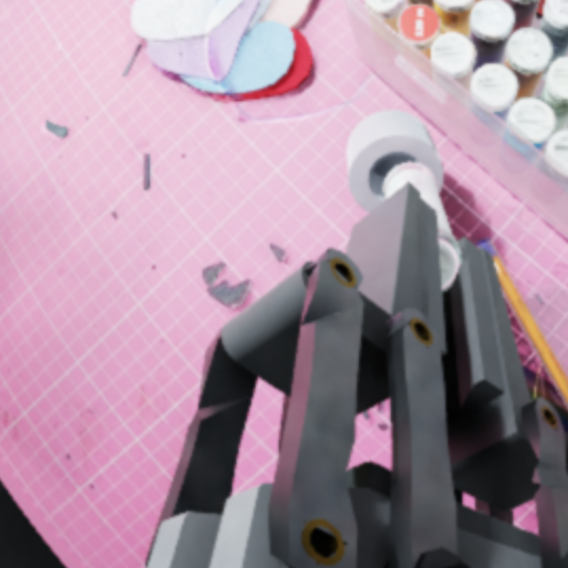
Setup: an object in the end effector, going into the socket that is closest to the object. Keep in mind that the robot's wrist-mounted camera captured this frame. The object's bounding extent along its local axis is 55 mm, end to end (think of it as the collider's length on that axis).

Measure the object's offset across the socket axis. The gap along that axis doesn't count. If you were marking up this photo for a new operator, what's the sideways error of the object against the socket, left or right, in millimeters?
Right, 4 mm

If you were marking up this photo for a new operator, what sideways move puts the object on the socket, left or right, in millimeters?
Left, 4 mm

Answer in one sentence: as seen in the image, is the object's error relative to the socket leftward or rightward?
Its error is rightward.
